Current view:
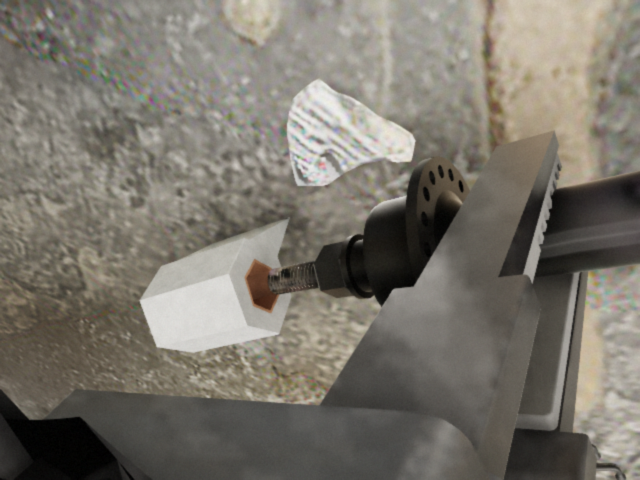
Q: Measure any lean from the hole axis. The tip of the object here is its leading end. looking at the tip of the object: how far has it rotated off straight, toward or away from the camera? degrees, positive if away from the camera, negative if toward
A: +7.0°
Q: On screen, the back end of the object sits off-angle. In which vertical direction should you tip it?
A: Up
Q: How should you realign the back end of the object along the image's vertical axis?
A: Tilt it up
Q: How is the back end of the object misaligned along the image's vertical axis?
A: Tilted down
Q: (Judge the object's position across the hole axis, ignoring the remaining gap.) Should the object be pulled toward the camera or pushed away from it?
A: pushed
